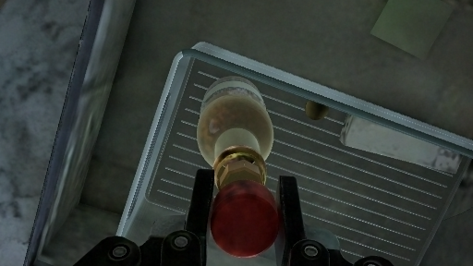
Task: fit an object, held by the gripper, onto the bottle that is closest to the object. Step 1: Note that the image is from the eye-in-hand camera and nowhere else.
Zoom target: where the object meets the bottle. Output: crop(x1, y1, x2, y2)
crop(170, 100, 330, 260)
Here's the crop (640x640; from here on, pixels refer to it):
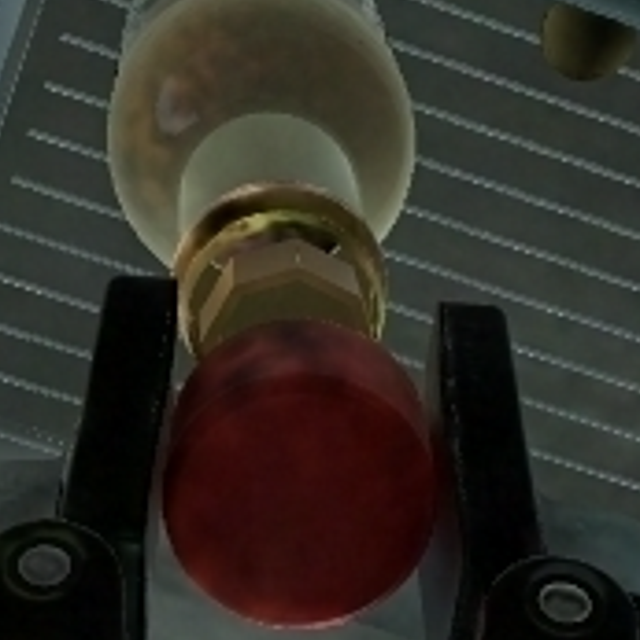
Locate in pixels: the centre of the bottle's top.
(289, 350)
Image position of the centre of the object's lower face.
(298, 439)
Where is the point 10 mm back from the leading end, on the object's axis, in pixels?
(301, 488)
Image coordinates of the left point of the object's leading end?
(167, 452)
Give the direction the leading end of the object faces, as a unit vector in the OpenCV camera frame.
[-0.01, -0.27, 0.96]
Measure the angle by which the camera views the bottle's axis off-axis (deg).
22 degrees
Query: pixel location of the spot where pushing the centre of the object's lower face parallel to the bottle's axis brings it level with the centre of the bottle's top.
(285, 321)
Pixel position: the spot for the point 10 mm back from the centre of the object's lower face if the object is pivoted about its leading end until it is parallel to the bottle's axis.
(303, 486)
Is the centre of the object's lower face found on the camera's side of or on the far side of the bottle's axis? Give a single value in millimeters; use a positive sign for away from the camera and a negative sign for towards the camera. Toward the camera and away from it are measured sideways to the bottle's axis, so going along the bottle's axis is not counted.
-3
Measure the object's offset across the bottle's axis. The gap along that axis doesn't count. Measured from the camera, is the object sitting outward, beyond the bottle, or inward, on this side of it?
Inward
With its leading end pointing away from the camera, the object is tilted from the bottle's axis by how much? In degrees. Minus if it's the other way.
-1
